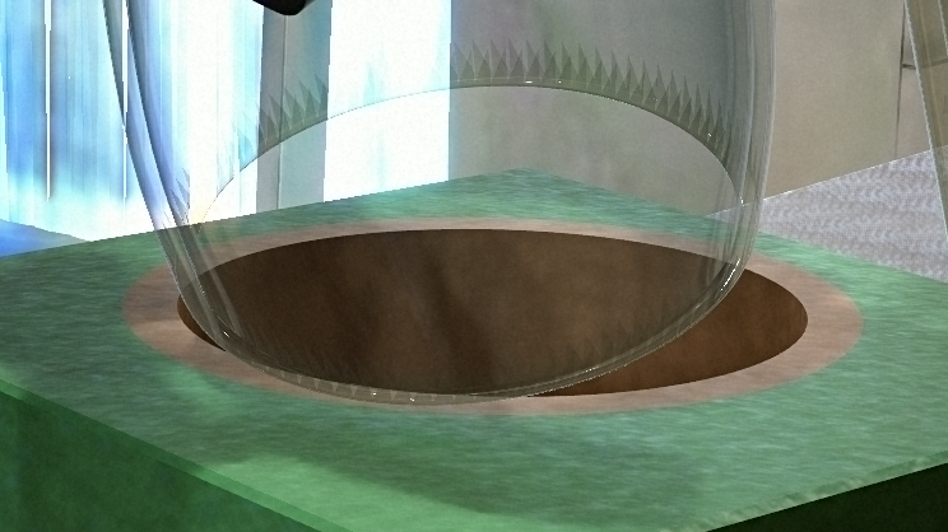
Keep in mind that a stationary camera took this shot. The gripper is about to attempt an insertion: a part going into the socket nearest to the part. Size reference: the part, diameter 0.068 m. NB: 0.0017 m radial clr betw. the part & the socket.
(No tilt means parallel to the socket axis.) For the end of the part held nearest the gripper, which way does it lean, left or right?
left
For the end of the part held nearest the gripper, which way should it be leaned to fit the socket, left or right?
right
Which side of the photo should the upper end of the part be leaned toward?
The right.
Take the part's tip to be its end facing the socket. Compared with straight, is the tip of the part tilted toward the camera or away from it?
The tip is tilted 20° away from the camera.
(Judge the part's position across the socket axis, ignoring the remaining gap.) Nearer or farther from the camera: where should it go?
farther
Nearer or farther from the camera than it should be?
nearer
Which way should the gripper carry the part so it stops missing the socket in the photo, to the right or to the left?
It should carry it to the right.
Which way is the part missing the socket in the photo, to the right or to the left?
It's missing it to the left.
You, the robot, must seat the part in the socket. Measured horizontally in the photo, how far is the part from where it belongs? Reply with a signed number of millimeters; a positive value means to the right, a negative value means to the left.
-3 mm
